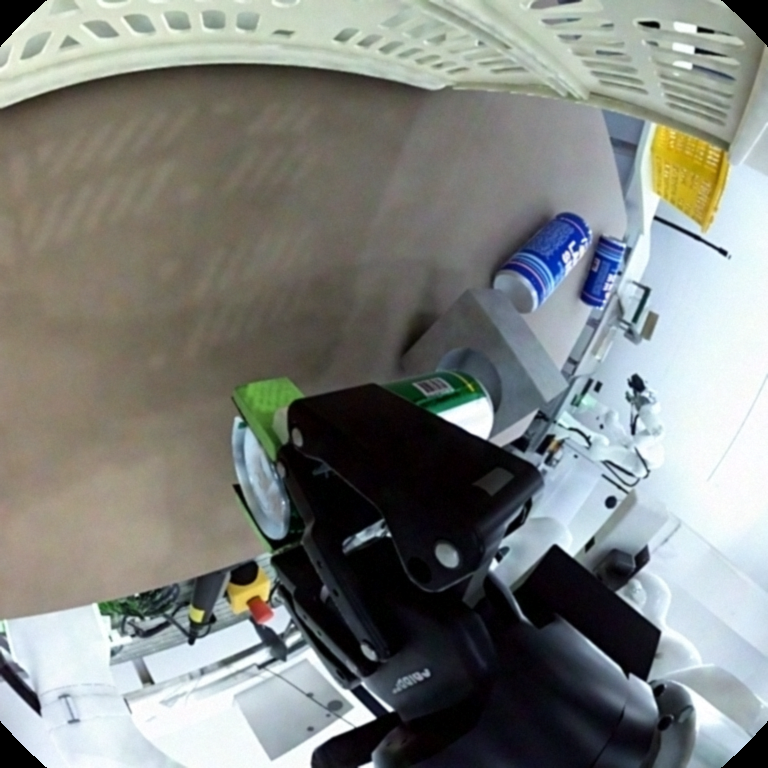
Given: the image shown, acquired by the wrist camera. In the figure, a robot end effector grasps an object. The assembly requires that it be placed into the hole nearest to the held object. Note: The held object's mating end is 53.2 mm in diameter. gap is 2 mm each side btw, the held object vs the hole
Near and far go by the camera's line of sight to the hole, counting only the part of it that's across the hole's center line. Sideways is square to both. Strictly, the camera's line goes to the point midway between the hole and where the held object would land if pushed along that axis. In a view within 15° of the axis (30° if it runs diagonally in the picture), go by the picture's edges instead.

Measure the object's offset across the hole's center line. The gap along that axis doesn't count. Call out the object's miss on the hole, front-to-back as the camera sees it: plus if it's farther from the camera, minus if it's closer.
-11.9 mm
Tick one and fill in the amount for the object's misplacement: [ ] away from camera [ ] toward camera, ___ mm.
Toward camera, 11.9 mm
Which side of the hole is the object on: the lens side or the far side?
the lens side
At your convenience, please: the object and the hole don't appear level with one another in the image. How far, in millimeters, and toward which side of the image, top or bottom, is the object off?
Toward the bottom, 12.4 mm
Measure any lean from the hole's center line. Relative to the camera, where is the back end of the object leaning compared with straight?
Away from the camera
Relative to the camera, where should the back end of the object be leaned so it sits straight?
Toward the camera
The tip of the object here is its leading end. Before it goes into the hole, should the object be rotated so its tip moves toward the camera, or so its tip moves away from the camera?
It should be rotated so its tip moves away from the camera.
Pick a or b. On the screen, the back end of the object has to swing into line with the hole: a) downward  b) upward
a
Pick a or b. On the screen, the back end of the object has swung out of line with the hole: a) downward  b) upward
b
